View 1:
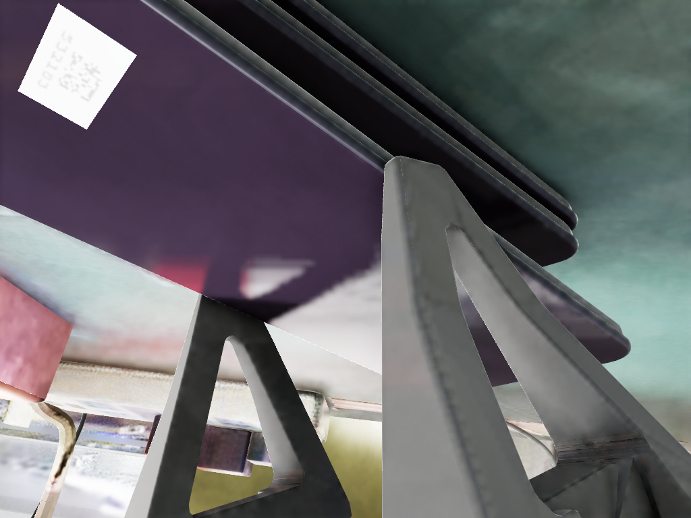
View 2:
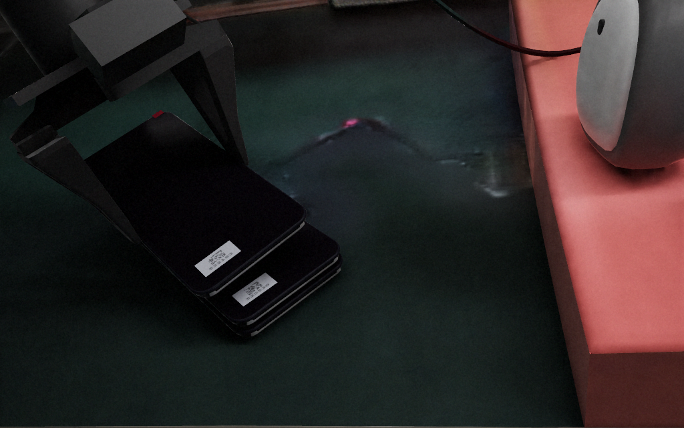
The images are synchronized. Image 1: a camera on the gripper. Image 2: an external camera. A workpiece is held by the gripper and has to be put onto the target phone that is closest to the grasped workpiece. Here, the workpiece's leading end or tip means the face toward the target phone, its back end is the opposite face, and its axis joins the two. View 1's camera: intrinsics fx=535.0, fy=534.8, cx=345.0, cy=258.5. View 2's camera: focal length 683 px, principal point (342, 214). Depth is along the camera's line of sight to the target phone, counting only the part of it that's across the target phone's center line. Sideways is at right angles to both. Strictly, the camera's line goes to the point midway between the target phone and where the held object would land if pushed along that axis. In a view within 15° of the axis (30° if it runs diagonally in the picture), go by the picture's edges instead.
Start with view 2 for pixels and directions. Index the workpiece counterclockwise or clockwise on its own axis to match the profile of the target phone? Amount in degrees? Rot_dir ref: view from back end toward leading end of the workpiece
Counterclockwise, 1°

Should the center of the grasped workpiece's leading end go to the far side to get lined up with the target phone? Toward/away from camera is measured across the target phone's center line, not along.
No

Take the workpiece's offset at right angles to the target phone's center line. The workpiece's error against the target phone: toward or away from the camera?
Away

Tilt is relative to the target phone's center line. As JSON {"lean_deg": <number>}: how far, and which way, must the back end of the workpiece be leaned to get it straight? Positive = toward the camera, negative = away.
{"lean_deg": -4}

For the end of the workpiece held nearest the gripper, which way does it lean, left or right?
left

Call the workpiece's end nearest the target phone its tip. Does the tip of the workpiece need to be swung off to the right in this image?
No.
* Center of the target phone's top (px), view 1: (298, 176)
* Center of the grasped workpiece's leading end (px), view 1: (335, 248)
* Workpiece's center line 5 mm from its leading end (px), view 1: (332, 264)
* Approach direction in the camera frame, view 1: [0.13, -0.88, 0.45]
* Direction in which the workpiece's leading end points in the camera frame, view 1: [0.12, -0.84, 0.53]
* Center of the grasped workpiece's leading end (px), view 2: (184, 197)
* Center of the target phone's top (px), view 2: (214, 223)
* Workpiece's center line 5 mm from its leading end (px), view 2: (181, 192)
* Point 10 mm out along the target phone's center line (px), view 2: (209, 211)
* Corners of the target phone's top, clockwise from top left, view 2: (104, 203), (198, 148), (347, 247), (237, 327)
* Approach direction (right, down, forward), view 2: [0.18, 0.76, 0.63]
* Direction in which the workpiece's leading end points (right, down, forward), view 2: [0.21, 0.69, 0.69]
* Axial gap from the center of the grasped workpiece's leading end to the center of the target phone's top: 20.6 mm
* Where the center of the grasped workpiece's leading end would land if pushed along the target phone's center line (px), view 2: (195, 223)
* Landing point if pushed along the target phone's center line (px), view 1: (345, 182)
